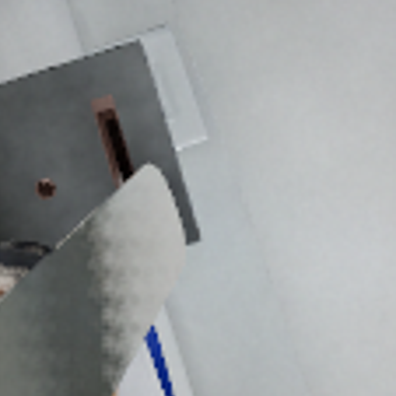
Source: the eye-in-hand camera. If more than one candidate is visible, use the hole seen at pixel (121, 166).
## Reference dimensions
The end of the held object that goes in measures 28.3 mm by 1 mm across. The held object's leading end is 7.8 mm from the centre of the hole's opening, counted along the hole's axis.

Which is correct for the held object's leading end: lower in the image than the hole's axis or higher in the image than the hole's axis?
Lower

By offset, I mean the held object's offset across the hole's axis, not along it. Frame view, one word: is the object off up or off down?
down

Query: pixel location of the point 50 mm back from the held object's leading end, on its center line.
(119, 278)

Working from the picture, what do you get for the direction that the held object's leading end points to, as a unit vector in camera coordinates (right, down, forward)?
[0.29, -0.22, 0.93]

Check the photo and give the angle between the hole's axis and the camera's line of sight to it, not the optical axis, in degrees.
7 degrees

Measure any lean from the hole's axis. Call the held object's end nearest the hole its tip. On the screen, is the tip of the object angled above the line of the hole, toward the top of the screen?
Yes

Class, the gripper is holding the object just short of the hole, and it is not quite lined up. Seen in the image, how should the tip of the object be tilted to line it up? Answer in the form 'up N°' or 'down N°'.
down 18°

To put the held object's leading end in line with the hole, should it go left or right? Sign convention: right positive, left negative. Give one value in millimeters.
-14

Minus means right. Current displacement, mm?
-14 mm

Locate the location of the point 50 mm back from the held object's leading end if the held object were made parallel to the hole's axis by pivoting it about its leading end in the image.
(162, 201)

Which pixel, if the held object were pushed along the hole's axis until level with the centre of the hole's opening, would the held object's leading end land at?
(174, 203)

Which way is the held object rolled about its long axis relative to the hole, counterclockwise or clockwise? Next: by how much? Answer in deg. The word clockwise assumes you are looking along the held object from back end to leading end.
Counterclockwise, 1 degree

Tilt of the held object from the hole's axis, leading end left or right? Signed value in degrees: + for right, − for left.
10

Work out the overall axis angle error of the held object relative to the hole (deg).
21 degrees
